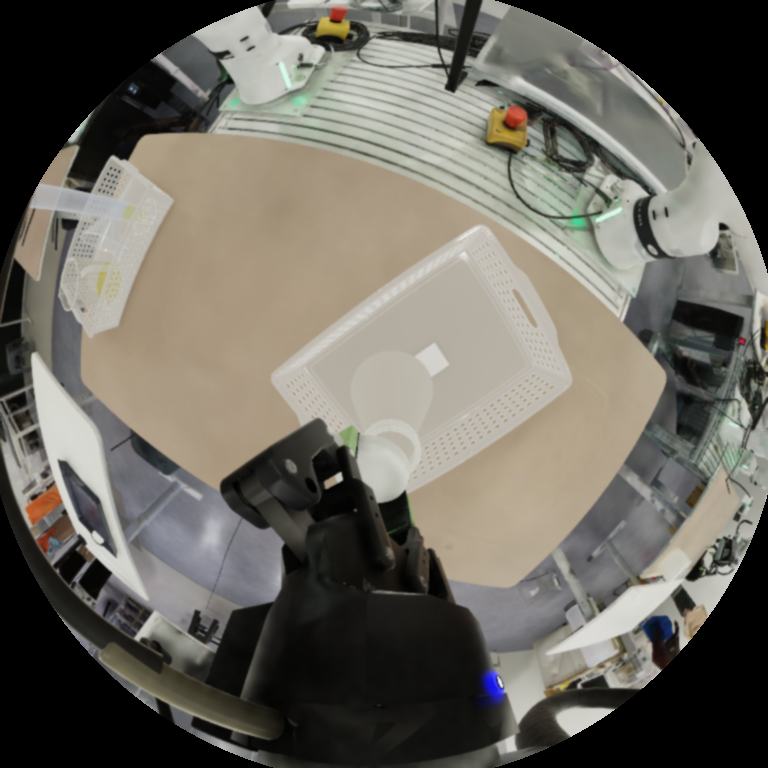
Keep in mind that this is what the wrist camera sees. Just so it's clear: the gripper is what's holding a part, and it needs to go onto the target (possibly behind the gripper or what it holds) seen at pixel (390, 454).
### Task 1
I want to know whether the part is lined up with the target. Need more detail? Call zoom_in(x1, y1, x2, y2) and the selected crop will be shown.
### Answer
zoom_in(310, 350, 480, 520)
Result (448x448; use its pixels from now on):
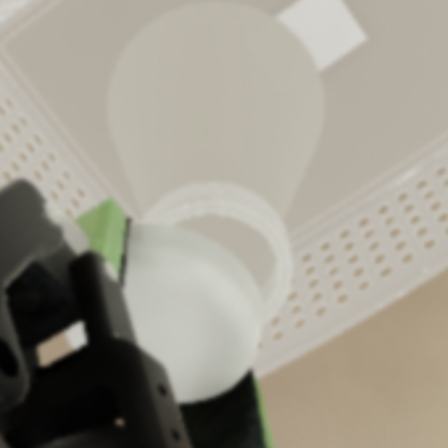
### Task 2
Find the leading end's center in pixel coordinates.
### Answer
(167, 302)
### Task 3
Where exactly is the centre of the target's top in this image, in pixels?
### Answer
(211, 275)
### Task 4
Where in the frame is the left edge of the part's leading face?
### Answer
(74, 283)
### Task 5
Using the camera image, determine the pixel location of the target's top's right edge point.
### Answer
(293, 280)
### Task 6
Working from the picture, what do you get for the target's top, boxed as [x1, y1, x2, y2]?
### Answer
[128, 202, 292, 340]
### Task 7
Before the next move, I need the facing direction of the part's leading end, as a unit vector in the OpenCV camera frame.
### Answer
[0.21, -0.39, 0.90]
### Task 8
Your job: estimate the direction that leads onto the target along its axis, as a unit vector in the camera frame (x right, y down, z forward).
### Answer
[0.04, -0.27, 0.96]
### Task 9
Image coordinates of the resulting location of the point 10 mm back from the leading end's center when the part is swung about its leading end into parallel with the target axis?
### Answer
(164, 323)
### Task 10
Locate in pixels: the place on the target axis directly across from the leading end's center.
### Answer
(210, 290)
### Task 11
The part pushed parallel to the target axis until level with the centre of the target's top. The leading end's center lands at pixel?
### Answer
(169, 287)
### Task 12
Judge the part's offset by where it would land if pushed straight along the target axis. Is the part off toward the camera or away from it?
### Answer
away
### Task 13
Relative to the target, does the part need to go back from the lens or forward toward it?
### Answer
Forward toward the lens, 5.2 mm.
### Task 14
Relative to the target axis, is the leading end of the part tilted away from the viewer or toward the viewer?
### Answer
toward
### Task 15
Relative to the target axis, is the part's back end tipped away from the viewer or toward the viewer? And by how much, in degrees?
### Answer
8° away
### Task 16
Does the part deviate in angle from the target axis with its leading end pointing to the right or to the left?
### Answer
right
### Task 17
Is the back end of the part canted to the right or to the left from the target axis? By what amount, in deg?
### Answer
9° left
